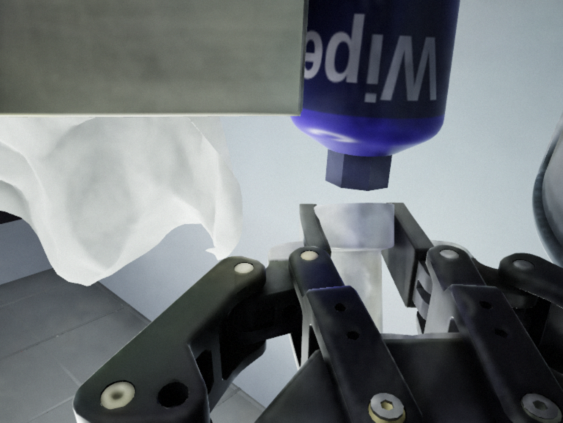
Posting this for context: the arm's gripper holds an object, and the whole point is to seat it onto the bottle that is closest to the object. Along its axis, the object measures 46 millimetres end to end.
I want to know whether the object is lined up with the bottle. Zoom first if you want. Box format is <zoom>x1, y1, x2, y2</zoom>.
<zoom>250, 150, 450, 350</zoom>
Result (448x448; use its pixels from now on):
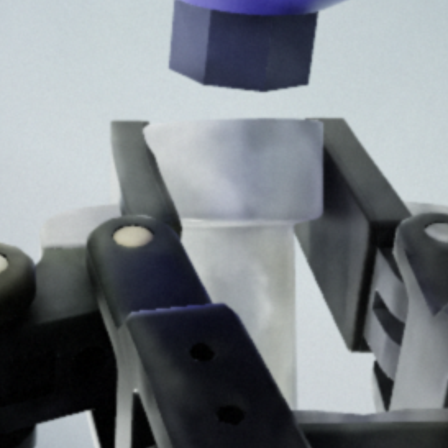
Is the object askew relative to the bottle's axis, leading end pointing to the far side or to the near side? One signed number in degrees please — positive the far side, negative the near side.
23
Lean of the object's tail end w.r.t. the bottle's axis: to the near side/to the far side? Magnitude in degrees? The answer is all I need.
near side, 23 degrees
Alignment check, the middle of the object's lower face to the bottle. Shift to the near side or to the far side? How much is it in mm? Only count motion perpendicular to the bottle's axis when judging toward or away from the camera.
far side, 0.5 mm
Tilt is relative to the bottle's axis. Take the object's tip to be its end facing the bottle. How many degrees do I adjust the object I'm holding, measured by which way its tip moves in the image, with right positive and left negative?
8°
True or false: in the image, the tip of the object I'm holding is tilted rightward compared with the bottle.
False
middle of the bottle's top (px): (240, 68)
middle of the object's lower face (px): (232, 124)
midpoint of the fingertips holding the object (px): (221, 168)
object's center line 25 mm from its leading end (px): (236, 280)
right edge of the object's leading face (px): (323, 122)
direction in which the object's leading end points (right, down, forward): [-0.02, -1.00, 0.05]
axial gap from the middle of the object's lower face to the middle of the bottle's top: 9.4 mm
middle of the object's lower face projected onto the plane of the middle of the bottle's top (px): (238, 69)
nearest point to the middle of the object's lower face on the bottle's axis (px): (234, 123)
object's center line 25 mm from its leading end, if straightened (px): (216, 262)
